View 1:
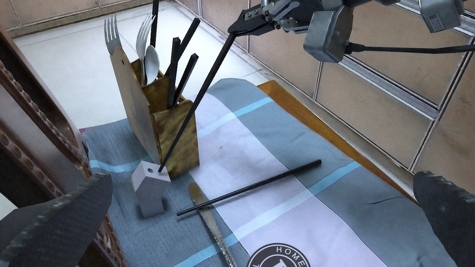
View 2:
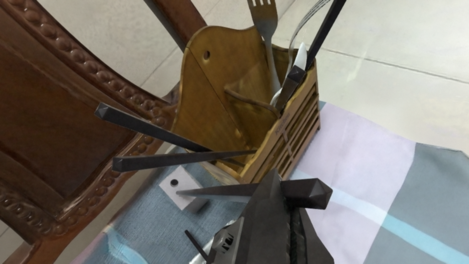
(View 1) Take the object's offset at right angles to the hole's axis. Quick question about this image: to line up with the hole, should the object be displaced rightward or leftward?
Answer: It should be displaced leftward.
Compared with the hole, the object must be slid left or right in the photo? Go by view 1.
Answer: Left
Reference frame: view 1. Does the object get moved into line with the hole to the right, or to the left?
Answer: left
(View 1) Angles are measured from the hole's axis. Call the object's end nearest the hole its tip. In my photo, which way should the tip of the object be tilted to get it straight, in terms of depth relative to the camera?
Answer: Away from the camera
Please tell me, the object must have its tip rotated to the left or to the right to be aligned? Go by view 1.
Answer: To the left.
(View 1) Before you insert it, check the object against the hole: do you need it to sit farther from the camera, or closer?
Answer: Closer
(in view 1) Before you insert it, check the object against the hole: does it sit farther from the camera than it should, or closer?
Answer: Farther
